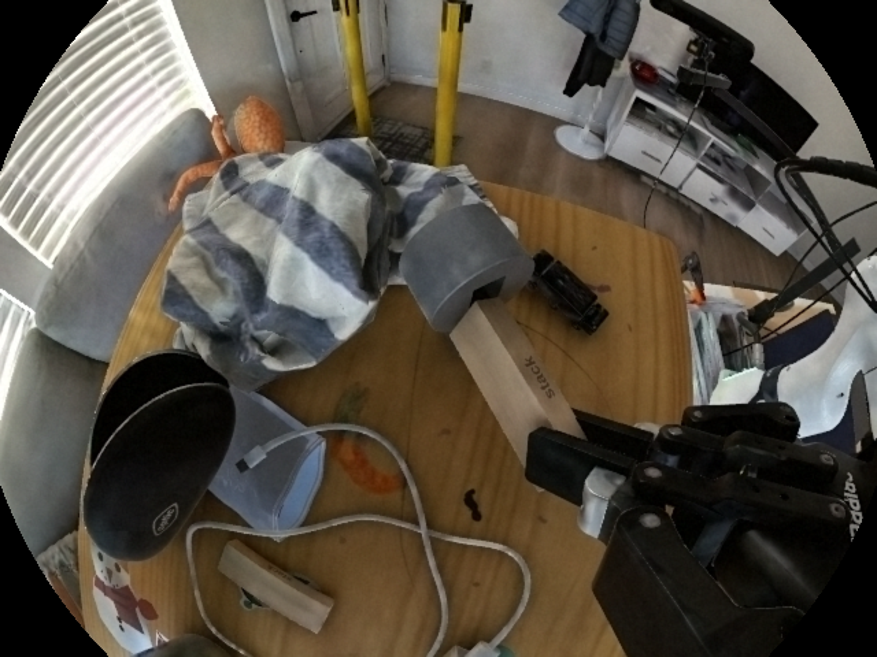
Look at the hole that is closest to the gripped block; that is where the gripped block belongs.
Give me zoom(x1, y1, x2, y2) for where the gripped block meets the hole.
zoom(410, 250, 630, 470)
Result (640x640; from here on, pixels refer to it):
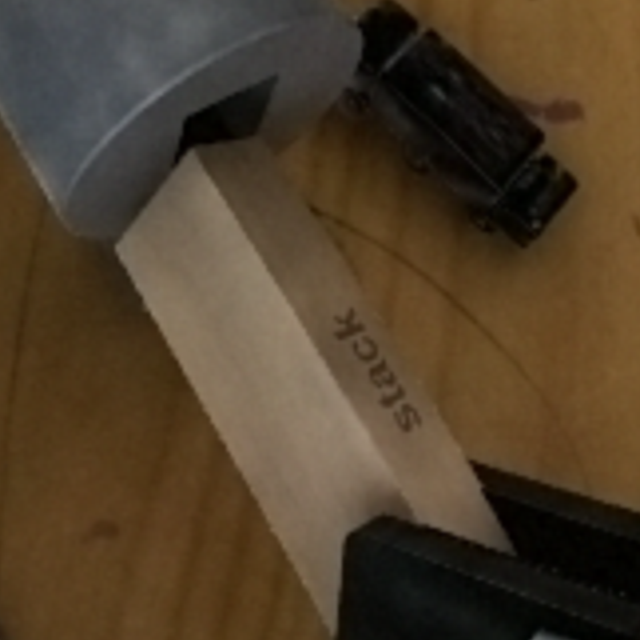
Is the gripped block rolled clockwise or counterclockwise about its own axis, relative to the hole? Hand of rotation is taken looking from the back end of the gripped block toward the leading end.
Clockwise
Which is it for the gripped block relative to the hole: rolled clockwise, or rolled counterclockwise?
Clockwise
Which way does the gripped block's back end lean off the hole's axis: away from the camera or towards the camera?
Towards
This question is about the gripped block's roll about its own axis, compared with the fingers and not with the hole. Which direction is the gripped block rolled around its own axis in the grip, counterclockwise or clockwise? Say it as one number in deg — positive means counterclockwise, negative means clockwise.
1
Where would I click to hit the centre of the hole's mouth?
(219, 138)
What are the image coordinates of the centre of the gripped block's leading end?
(185, 192)
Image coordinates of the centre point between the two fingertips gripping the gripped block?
(401, 561)
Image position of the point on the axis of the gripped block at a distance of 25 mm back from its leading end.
(274, 339)
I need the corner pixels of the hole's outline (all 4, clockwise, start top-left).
(185, 116), (281, 71), (247, 156), (164, 197)
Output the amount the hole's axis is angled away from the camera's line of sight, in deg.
71
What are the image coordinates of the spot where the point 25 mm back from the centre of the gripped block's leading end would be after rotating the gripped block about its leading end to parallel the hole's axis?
(277, 340)
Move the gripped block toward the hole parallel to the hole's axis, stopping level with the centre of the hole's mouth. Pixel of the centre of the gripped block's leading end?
(174, 174)
